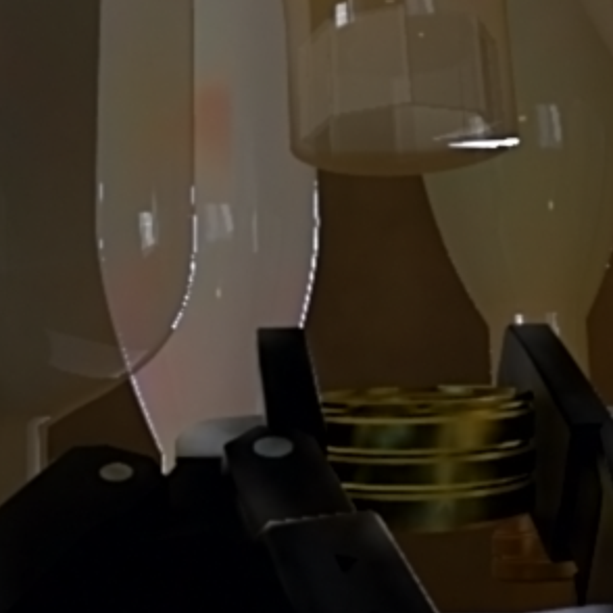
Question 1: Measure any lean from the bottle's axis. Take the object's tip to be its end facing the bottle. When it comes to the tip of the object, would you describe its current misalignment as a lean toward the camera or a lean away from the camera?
Toward
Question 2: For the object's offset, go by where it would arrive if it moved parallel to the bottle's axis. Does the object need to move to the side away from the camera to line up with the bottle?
No
